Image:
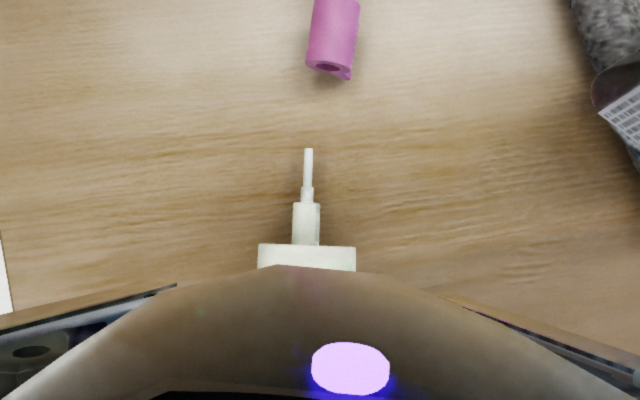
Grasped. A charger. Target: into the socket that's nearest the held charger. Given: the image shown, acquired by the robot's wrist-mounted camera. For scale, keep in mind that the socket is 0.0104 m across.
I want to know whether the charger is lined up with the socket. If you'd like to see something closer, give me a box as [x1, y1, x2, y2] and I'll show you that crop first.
[180, 30, 430, 280]
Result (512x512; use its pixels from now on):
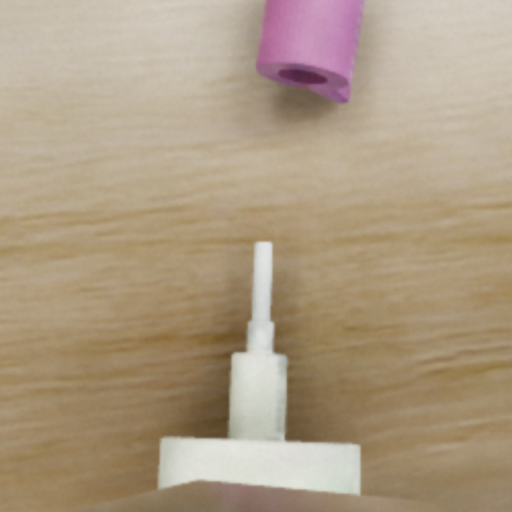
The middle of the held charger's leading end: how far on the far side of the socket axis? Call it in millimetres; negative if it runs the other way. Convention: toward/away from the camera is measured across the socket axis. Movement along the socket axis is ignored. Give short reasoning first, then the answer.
Leading end at (263, 244), socket at (302, 76)
Gap along the axis ≈ 34.4 mm
Pushed straight in, it lands at (289, 77)
Its miss has a component of 2.8 px further from the camera
Scale that way ≈ 1.22 px/mm
Offset = 2.8 / 1.22 = 2.3 mm
Final answer: 2.3
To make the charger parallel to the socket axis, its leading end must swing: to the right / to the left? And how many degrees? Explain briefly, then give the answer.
Leading end at (263, 244)
30 mm back along its center line: (257, 387)
If it were straight, that would be at (241, 387)
The difference has a component of 15.8 px to the right
At about 4.9 px/mm, that's 15.8 / 4.9 = 3.2 mm
Its back end leans asin(3.2 / 30) = 6° that way, so its leading end points to the left
Final answer: Right, 6°
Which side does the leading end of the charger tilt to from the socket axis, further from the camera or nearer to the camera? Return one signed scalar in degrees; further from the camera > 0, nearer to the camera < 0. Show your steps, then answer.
If it were straight, the charger would be seen about 87° from end-on
It's seen about 72° from end-on
Its back end leans 87 - 72 = 15° nearer to the camera, so its leading end points further from the camera
Final answer: 15
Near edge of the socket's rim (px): (303, 70)
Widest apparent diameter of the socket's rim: 51 px
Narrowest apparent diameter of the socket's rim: 13 px
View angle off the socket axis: 76°
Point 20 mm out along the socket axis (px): (287, 175)
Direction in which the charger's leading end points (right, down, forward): [0.03, -0.98, 0.20]
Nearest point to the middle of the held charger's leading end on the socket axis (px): (276, 245)
